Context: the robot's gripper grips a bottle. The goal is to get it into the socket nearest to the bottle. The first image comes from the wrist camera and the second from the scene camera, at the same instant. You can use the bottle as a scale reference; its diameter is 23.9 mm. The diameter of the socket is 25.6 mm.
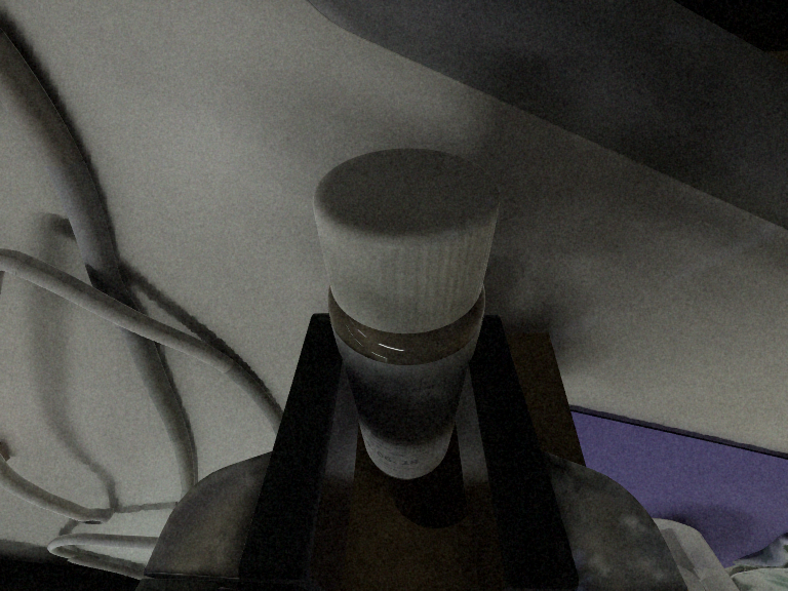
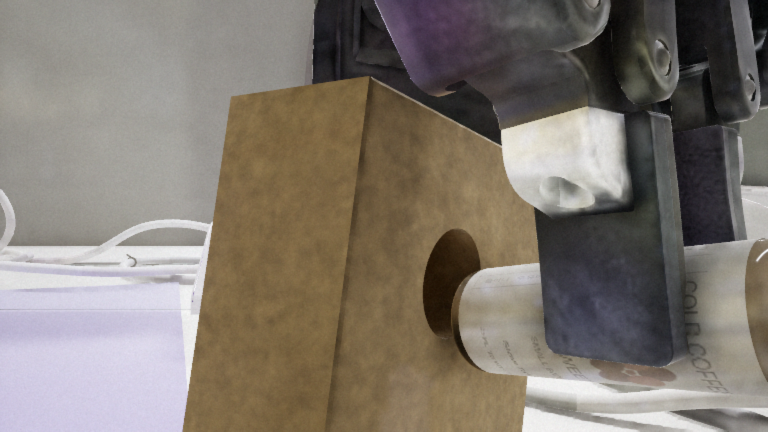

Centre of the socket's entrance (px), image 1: (434,472)
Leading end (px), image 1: (406,435)
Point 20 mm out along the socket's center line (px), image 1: (419,430)
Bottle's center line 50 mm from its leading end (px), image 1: (406,332)
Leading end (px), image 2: (482,319)
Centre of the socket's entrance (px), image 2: (454,283)
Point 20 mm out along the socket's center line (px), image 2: (537,296)
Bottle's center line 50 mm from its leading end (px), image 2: (711,317)
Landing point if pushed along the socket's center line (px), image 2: (467,317)
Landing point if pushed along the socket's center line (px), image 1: (409,443)
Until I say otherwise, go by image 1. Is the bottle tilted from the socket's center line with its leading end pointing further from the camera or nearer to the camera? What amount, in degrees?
Further, 16°
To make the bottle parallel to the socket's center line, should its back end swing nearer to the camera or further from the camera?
Further
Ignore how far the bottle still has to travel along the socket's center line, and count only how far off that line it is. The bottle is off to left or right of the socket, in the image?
Left
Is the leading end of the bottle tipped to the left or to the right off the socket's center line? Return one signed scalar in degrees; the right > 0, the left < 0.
-8
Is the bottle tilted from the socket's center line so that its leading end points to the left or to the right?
Left
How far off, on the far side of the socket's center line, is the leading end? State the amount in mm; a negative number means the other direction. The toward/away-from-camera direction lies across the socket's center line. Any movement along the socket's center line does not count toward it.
10.8
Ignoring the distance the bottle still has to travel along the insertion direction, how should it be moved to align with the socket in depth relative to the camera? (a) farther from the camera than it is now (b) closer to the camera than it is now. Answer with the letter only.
b
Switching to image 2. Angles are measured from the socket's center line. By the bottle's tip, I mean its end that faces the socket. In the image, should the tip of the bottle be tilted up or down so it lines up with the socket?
up
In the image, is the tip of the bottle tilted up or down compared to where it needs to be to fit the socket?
down
